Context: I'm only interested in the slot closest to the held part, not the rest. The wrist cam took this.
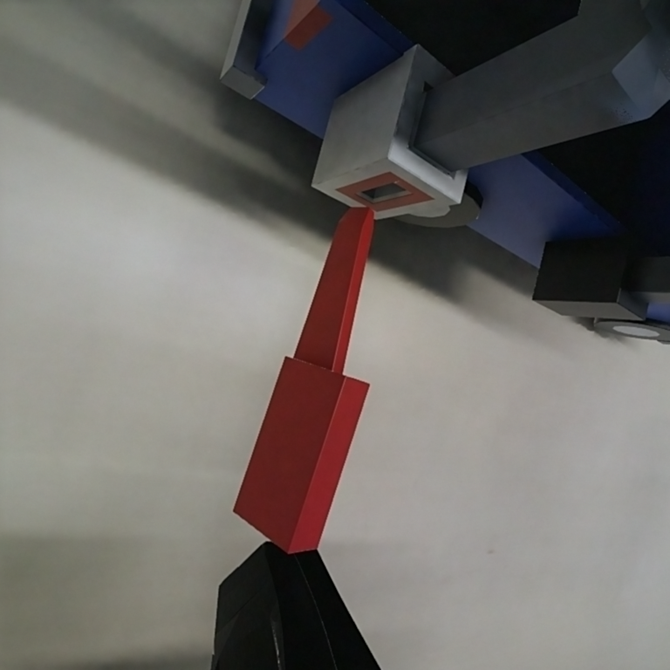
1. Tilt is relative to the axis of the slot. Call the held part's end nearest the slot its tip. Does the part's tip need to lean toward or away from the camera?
It needs to lean toward the camera.
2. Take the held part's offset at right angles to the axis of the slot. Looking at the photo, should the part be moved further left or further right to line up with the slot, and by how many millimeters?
Further right, 3.7 mm
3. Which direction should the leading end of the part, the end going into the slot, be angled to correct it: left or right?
left
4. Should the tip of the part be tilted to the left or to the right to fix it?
The tip should be tilted to the left.
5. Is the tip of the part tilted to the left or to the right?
The tip is tilted to the right.
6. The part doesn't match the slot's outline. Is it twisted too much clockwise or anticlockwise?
clockwise
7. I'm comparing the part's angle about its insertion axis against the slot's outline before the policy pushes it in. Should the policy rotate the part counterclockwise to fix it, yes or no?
Yes.
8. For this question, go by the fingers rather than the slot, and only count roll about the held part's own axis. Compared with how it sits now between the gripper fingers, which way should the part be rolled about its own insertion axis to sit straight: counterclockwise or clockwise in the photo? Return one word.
counterclockwise
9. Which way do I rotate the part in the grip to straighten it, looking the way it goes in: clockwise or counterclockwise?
counterclockwise
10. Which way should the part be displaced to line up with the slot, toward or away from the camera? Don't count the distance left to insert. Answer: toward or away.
away
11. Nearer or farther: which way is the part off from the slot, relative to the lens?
Nearer
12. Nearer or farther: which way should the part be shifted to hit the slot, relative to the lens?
Farther
